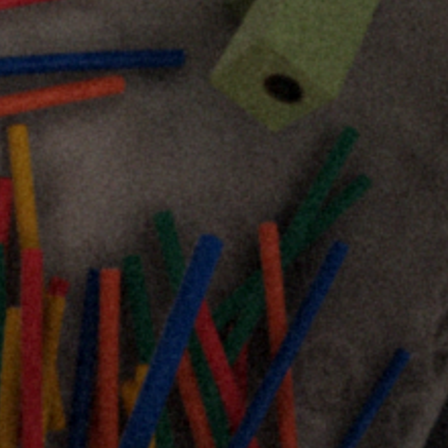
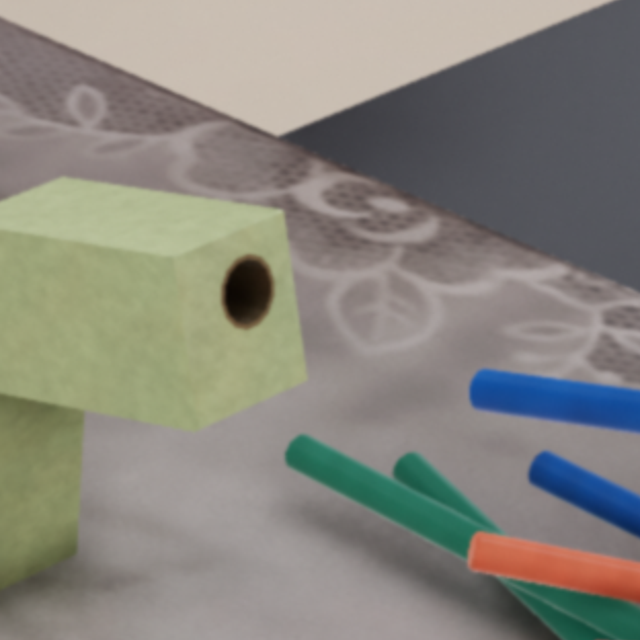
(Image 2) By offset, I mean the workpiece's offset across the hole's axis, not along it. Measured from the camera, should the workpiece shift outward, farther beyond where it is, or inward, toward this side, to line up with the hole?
Inward

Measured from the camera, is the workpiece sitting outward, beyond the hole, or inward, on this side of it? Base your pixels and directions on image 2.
Outward

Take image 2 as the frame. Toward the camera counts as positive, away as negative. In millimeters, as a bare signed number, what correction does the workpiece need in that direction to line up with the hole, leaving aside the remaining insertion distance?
7

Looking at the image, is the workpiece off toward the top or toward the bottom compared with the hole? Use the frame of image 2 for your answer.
It's off toward the bottom of the image.

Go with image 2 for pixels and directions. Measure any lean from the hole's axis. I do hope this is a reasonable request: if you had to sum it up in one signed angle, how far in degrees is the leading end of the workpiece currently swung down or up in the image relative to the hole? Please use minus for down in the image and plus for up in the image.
-1.7°

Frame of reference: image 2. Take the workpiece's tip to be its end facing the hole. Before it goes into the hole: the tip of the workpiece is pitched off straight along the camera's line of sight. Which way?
Toward the lens

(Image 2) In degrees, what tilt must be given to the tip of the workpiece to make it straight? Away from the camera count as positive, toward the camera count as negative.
+4.8°
